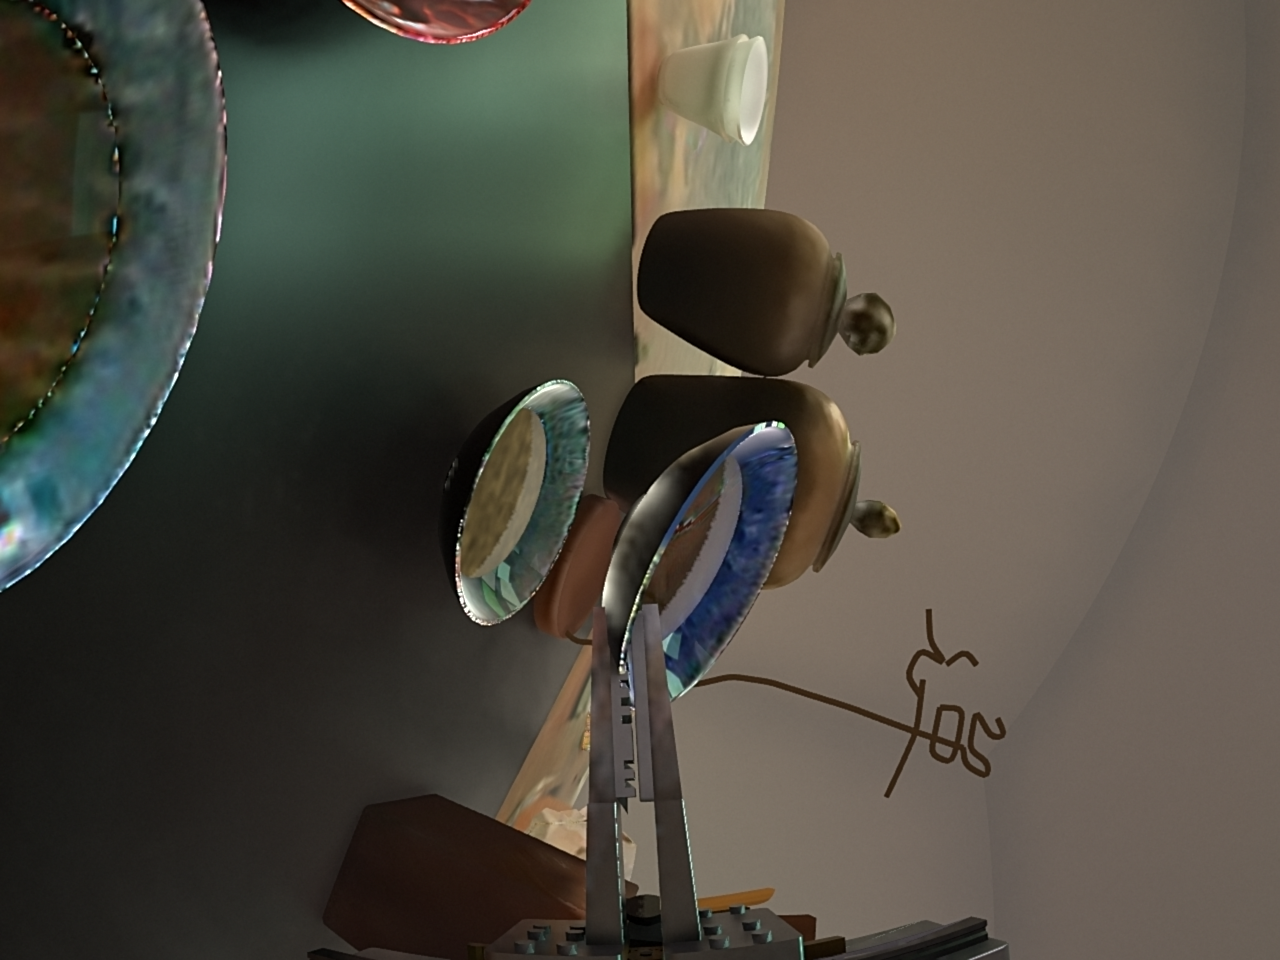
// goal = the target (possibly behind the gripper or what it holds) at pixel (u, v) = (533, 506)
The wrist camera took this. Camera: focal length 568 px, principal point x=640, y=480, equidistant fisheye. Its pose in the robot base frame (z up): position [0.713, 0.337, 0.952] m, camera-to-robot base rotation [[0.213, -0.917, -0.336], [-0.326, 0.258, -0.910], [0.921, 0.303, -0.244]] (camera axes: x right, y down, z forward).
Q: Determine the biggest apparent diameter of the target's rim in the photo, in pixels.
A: 244

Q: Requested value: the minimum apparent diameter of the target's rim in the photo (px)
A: 99

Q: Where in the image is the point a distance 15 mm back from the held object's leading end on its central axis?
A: x=687, y=556

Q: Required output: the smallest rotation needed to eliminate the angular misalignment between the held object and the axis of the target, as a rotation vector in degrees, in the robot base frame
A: [17, 0, 0]

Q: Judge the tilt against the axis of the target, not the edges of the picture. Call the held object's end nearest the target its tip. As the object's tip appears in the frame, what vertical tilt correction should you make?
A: Tip tilted down

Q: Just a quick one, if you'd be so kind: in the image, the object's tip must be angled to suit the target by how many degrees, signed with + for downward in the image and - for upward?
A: +7°

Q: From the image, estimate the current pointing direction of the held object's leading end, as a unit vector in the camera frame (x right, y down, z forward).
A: [-0.78, -0.36, 0.50]

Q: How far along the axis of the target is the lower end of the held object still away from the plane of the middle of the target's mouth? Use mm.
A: 41 mm

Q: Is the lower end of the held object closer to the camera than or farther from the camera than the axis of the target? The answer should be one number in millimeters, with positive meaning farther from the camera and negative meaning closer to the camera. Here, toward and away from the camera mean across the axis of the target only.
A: -15

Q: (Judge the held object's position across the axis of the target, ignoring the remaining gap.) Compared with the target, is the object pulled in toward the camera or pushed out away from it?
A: Pulled in

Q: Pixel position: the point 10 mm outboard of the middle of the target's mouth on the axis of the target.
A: x=559, y=516

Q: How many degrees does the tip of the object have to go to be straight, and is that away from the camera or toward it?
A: 16°, toward the camera

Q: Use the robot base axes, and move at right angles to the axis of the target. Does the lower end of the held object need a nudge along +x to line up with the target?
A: no

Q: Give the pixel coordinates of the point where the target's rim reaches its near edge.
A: x=476, y=486

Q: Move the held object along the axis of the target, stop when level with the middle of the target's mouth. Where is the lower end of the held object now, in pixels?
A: x=519, y=489

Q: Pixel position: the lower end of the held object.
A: x=643, y=533

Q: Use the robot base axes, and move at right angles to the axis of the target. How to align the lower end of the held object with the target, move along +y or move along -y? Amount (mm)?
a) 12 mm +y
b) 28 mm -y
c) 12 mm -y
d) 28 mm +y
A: c
